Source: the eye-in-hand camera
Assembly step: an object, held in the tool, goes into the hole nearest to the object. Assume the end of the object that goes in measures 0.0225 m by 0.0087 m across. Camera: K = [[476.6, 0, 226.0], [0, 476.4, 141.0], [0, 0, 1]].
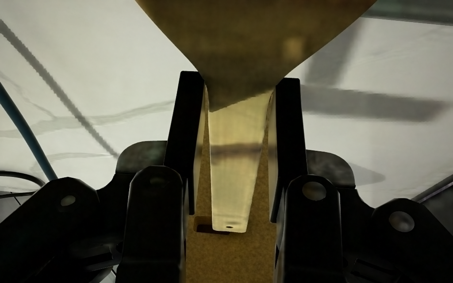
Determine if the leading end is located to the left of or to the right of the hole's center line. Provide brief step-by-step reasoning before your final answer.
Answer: Leading end at (229,226), hole at (212,225)
Gap along the axis ≈ 2.6 mm
Pushed straight in, it lands at (229,226)
Its miss has a component of 17.2 px to the right
Scale that way ≈ 1.48 px/mm
Offset = 17.2 / 1.48 = 11.6 mm
=> right

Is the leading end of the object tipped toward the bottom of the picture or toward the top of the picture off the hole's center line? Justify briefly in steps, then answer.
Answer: Leading end at (229,226)
50 mm back along its center line: (231,205)
If it were straight, that would be at (230,212)
The difference has a component of 6.7 px toward the top of the picture
At about 1.73 px/mm, that's 6.7 / 1.73 = 3.9 mm
Its rear end leans asin(3.9 / 50) = 4° that way, so its leading end points toward the bottom of the picture
=> down

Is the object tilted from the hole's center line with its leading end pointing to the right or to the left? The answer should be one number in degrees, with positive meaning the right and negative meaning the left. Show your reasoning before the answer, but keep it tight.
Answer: Leading end at (229,226)
50 mm back along its center line: (231,205)
If it were straight, that would be at (230,212)
The difference has a component of 0.6 px to the right
At about 1.75 px/mm, that's 0.6 / 1.75 = 0.3 mm
Its rear end leans asin(0.3 / 50) = 0° that way
=> 0

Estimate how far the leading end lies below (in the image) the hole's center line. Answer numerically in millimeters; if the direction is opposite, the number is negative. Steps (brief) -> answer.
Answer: Leading end at (229,226), hole at (212,225)
Gap along the axis ≈ 2.6 mm
Pushed straight in, it lands at (229,226)
Its miss has a component of 1.7 px toward the bottom of the picture
Scale that way ≈ 1.48 px/mm
Offset = 1.7 / 1.48 = 1.1 mm
=> +1.1

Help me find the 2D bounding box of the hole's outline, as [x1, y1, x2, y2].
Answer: [193, 216, 230, 234]

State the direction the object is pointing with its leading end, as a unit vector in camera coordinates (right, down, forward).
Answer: [-0.01, 0.40, 0.92]

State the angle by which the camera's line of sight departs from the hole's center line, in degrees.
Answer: 9

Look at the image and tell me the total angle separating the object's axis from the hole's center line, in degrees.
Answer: 4
